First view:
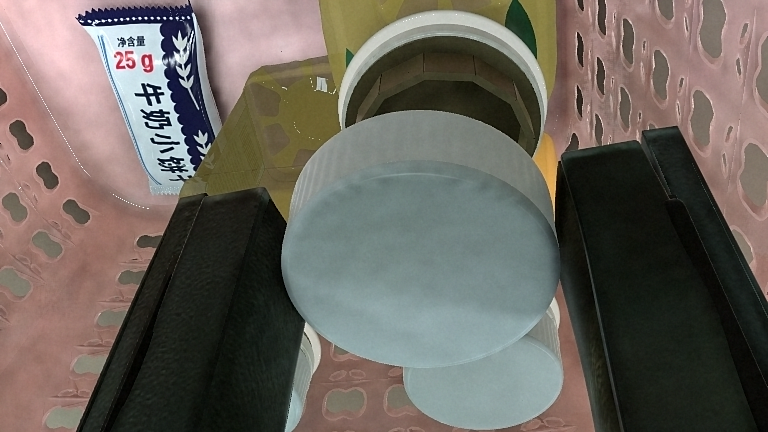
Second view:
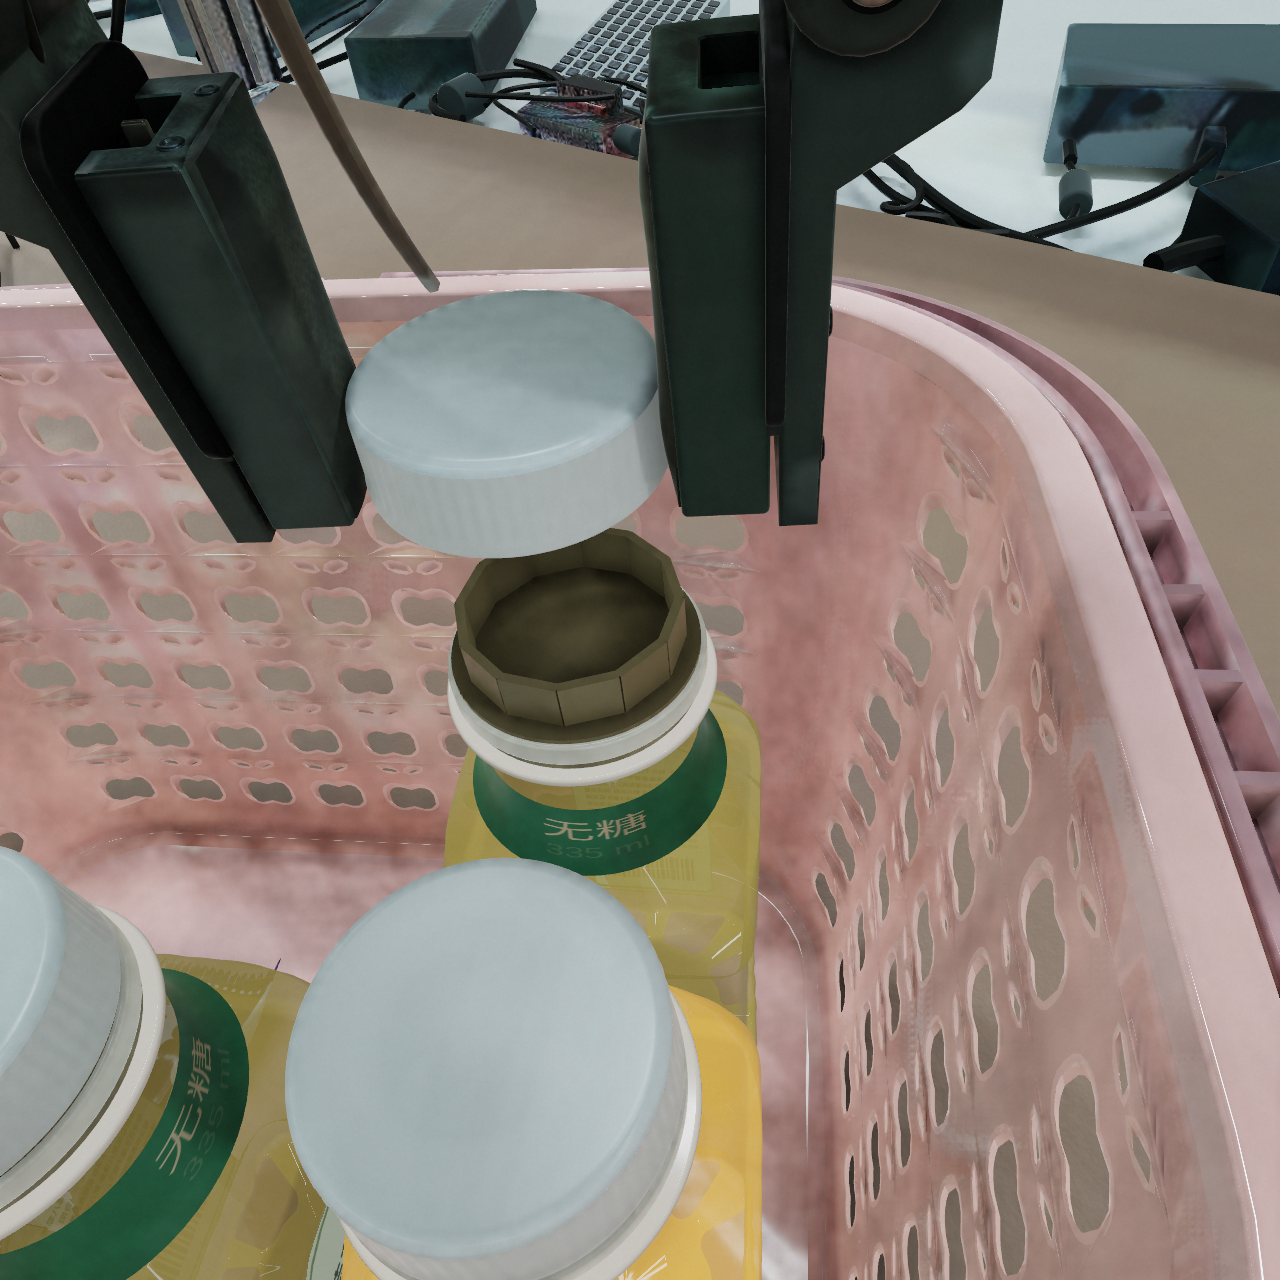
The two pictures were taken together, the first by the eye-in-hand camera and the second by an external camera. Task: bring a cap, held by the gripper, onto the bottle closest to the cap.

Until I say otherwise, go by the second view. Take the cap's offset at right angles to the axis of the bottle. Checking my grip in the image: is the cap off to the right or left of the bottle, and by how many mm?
Left, 2.4 mm
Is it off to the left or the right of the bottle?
left
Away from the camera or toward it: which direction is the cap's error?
Away from the camera.
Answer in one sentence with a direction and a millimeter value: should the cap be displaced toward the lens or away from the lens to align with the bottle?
It should be displaced 3.8 mm toward the lens.
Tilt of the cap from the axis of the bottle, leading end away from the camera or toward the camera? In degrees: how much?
Away, 1 degree
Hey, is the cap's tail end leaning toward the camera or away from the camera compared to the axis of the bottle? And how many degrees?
Toward, 1 degree
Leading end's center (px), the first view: (419, 223)
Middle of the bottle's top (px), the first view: (442, 155)
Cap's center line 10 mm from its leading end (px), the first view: (418, 269)
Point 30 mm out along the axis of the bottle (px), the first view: (445, 265)
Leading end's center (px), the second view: (520, 454)
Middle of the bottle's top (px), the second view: (568, 599)
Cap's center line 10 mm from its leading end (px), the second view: (505, 387)
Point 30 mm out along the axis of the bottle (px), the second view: (533, 423)
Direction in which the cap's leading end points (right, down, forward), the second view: [0.08, 0.66, 0.75]
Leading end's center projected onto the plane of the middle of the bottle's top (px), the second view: (548, 584)
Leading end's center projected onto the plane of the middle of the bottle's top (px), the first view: (421, 144)
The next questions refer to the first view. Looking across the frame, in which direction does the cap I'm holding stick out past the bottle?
To the left.
